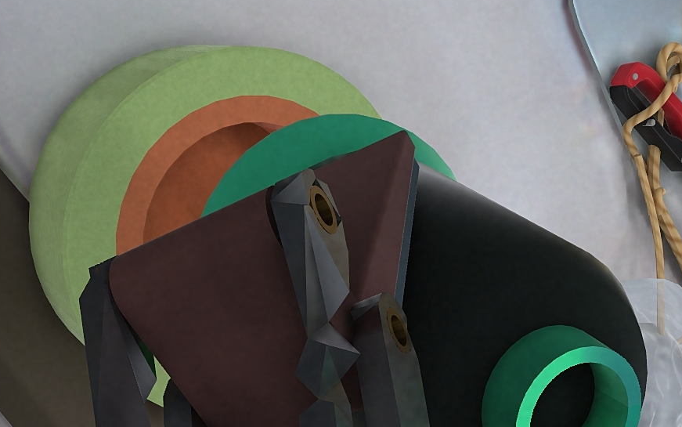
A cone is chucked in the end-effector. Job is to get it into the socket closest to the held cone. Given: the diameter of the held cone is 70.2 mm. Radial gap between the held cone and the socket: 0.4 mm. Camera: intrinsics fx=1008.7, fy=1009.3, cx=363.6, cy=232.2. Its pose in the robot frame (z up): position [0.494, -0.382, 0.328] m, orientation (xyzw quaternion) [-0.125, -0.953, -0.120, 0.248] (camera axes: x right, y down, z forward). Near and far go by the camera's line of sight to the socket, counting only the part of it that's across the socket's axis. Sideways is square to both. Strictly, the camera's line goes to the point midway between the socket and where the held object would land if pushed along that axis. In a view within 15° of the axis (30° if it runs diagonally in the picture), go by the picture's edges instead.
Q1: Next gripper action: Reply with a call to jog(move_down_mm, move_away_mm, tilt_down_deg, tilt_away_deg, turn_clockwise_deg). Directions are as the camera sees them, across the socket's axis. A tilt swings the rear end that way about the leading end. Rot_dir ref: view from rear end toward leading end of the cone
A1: jog(1.6, 17.0, -5, 6, 0)

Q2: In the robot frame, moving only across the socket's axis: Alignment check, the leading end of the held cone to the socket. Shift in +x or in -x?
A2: -x

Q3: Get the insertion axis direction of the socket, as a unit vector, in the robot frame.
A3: [0.00, 0.00, -1.00]

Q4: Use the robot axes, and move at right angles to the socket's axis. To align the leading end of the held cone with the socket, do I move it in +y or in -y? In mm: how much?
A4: 11.7 mm +y

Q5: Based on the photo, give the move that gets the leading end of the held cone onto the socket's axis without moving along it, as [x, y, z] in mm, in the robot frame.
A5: [-12.4, 11.7, 0.0]

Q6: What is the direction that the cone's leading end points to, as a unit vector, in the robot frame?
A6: [-0.13, 0.00, -0.99]
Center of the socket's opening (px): (253, 237)
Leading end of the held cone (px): (336, 265)
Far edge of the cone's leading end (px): (454, 315)
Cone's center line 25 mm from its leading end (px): (379, 293)
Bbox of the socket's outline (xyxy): [142, 122, 351, 349]
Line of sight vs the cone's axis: 25.9°
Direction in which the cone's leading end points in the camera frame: [-0.39, -0.21, 0.90]
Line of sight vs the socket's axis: 26.2°
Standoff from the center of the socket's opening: 80.0 mm
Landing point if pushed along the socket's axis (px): (208, 213)
